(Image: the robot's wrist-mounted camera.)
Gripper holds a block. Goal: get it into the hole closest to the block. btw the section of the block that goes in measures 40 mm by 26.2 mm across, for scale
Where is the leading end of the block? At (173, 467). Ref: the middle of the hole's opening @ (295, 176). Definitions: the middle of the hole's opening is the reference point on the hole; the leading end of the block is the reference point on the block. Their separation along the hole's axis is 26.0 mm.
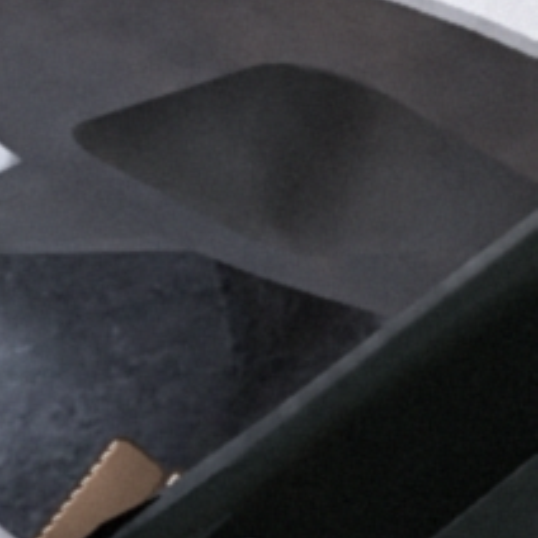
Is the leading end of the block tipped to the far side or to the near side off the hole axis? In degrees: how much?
near side, 1.1 degrees

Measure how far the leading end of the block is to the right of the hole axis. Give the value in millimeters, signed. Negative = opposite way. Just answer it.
0

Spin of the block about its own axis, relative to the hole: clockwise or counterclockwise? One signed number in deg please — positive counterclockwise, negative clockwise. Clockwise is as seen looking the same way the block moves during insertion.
-0.4

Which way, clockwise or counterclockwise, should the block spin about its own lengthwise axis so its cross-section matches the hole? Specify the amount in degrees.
counterclockwise, 0.4 degrees

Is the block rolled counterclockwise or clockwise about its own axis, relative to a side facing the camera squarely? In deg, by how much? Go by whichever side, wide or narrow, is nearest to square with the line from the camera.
clockwise, 27.5 degrees

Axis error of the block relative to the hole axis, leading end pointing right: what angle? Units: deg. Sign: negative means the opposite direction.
16.3

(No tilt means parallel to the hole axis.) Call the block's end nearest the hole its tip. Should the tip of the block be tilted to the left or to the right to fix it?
The tip should be tilted to the left.

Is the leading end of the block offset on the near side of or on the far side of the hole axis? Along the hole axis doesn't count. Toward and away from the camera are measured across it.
far side

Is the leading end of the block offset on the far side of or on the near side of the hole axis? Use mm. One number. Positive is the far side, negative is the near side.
6
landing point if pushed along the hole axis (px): (283, 194)
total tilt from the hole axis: 16.3 degrees
